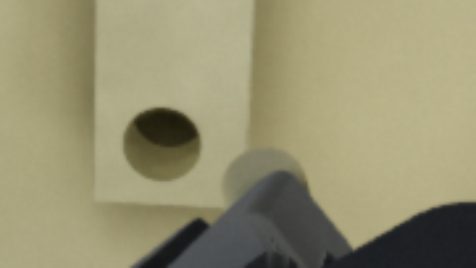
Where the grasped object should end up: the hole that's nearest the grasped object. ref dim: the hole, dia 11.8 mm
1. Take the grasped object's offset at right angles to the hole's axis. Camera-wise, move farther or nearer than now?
Farther

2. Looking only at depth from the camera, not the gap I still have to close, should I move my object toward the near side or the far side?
Toward the far side.

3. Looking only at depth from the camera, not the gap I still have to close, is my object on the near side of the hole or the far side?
It's on the near side.

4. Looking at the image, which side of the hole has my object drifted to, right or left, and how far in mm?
Right, 14.9 mm

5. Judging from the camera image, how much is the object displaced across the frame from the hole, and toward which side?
14.9 mm toward the right
